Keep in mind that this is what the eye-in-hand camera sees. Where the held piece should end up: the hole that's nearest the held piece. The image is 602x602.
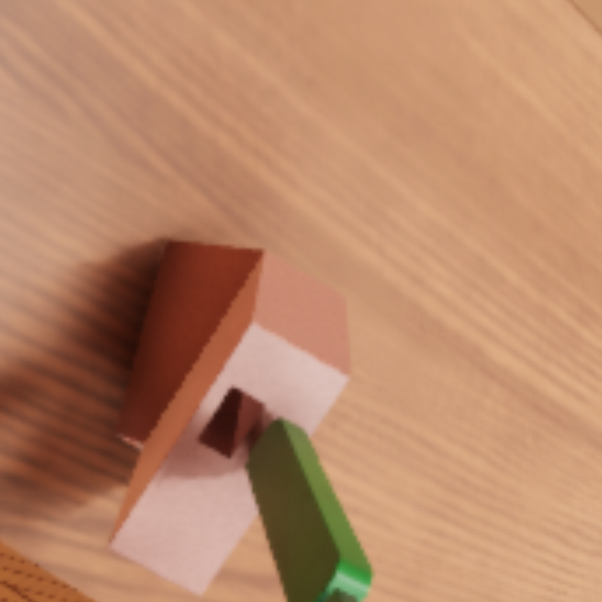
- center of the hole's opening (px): [230, 422]
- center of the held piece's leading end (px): [273, 444]
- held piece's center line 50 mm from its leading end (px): [321, 566]
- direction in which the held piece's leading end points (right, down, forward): [-0.11, -0.06, 0.99]
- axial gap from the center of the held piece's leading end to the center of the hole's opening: 2.5 mm
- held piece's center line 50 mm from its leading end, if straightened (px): [259, 582]
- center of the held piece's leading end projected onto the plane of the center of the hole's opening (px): [273, 438]
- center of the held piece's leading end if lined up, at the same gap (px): [229, 427]
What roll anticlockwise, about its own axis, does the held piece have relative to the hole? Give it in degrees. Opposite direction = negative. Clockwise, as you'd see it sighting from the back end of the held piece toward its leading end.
-3
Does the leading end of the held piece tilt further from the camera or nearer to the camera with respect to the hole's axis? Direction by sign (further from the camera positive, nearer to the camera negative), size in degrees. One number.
4
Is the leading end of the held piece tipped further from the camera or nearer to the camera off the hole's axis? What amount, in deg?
further, 4°
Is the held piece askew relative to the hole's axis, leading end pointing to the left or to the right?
left
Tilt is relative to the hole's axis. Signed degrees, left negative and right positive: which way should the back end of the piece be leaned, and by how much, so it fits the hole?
-10°
